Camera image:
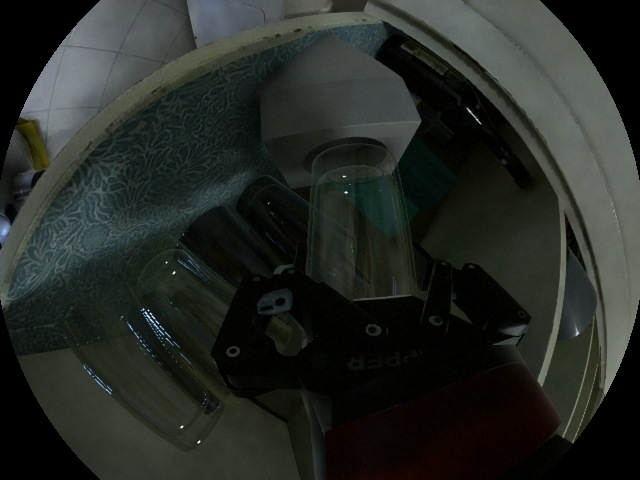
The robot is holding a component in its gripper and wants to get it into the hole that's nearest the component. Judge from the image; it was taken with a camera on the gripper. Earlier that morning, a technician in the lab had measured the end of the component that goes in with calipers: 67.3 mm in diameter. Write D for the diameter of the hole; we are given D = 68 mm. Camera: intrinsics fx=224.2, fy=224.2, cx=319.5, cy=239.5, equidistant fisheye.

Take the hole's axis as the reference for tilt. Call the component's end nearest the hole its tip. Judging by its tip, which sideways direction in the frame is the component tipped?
Right
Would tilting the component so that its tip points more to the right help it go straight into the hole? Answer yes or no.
no
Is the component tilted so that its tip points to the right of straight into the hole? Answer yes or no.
yes
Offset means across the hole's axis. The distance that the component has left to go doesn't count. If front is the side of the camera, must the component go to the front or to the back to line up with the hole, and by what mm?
To the back, 5.5 mm.
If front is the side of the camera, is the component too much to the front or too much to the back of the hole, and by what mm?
Too much to the front, 5.5 mm.
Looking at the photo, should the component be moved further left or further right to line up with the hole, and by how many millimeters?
Further left, 6.2 mm
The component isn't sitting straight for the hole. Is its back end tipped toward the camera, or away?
Away
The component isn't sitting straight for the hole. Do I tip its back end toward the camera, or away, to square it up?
Toward
